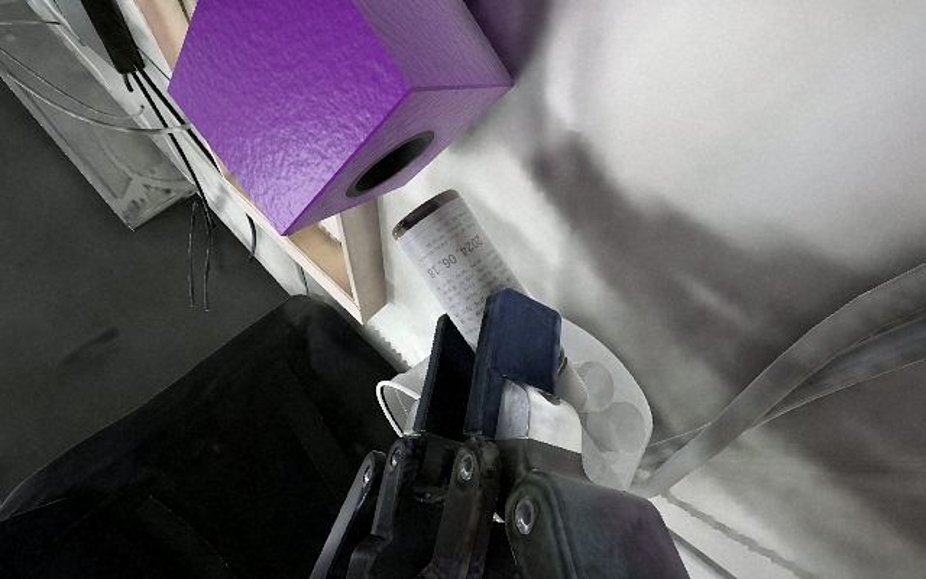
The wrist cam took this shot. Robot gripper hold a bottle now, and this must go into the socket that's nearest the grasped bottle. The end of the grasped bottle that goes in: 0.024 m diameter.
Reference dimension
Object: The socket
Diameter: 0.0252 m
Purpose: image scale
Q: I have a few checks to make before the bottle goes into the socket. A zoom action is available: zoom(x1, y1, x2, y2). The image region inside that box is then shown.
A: zoom(290, 60, 550, 320)
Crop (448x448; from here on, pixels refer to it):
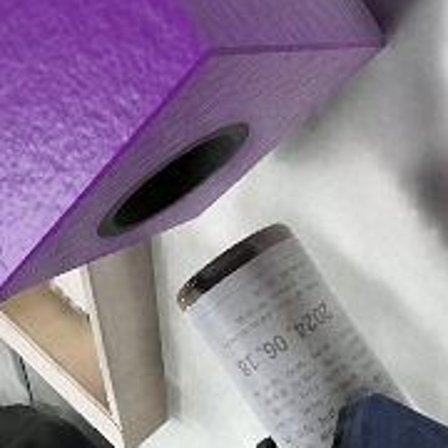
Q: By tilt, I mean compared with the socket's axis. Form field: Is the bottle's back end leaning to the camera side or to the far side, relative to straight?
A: The back end leans 3° to the camera side.
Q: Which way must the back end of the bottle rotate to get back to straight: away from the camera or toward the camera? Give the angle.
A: Away from the camera, 3°
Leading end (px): (228, 258)
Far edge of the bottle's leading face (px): (232, 264)
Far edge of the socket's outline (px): (183, 195)
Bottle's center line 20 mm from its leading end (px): (293, 352)
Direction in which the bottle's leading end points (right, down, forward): [-0.57, -0.82, -0.10]
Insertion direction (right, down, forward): [-0.58, -0.80, -0.15]
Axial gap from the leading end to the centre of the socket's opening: 14.9 mm
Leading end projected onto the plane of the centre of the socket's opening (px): (176, 185)
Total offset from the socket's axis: 2.5 mm
